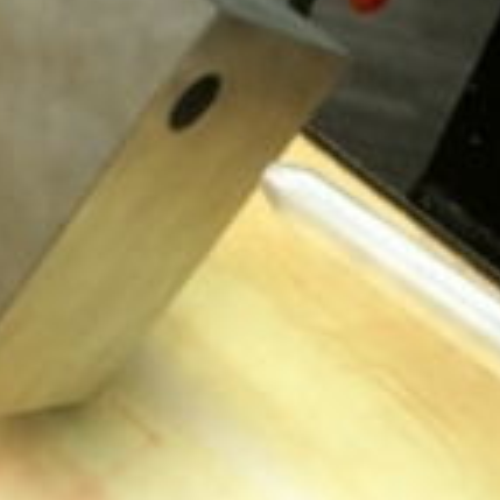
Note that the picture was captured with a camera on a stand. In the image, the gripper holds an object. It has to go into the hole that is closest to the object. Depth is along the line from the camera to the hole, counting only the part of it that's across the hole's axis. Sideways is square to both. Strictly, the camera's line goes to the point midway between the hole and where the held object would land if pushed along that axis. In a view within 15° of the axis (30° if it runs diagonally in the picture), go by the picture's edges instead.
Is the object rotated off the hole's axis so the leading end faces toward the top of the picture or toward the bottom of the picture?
down
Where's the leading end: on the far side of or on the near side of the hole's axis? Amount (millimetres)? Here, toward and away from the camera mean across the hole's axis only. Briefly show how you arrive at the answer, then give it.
Leading end at [266, 172], hole at [195, 102]
Gap along the axis ≈ 10.0 mm
Pushed straight in, it lands at [199, 115]
Its miss has a component of 11.5 px to the far side
Scale that way ≈ 3.65 px/mm
Offset = 11.5 / 3.65 = 3.2 mm
So: far side, 3.2 mm
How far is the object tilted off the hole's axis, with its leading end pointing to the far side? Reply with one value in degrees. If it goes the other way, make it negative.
-10
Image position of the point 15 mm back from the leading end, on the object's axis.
[387, 258]
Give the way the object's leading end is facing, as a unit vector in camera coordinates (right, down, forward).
[-0.75, -0.55, 0.36]
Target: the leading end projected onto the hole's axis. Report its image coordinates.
[263, 160]
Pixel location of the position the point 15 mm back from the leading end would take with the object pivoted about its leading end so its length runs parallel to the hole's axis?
[375, 265]
